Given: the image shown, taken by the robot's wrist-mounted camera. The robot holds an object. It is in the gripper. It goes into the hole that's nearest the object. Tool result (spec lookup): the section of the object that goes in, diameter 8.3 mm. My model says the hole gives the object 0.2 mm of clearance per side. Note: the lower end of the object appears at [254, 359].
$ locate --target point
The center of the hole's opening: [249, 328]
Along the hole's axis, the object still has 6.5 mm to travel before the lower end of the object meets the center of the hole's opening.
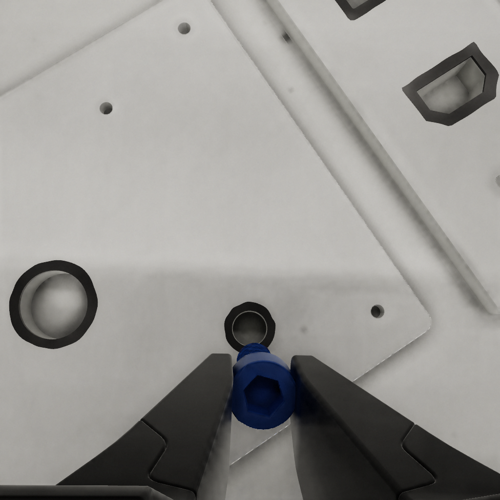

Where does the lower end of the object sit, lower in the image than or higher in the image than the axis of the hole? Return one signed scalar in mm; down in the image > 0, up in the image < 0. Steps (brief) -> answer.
Leading end at [254, 359], hole at [249, 328]
Gap along the axis ≈ 6.5 mm
Pushed straight in, it lands at [253, 358]
Its miss has a component of 30.0 px down in the image
Scale that way ≈ 4.11 px/mm
Offset = 30.0 / 4.11 = 7.3 mm
So: 7.3
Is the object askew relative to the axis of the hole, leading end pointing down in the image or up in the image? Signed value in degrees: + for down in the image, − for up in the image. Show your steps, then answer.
Leading end at [254, 359]
20 mm back along its center line: [260, 382]
If it were straight, that would be at [255, 364]
The difference has a component of 18.2 px down in the image
At about 5.15 px/mm, that's 18.2 / 5.15 = 3.5 mm
Its top leans asin(3.5 / 20) = 10° that way, so its leading end points up in the image
So: -10
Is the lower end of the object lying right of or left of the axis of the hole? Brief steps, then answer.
Leading end at [254, 359], hole at [249, 328]
Gap along the axis ≈ 6.5 mm
Pushed straight in, it lands at [253, 358]
Its miss has a component of 4.3 px right
Scale that way ≈ 4.05 px/mm
Offset = 4.3 / 4.05 = 1.1 mm
So: right
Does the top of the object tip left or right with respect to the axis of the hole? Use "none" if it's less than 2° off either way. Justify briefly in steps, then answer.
Leading end at [254, 359]
20 mm back along its center line: [260, 382]
If it were straight, that would be at [255, 364]
The difference has a component of 5.6 px right
At about 5.04 px/mm, that's 5.6 / 5.04 = 1.1 mm
Its top leans asin(1.1 / 20) = 3° that way, so its leading end points left
So: right
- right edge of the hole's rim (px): [267, 328]
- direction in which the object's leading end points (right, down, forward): [-0.06, -0.03, 1.00]
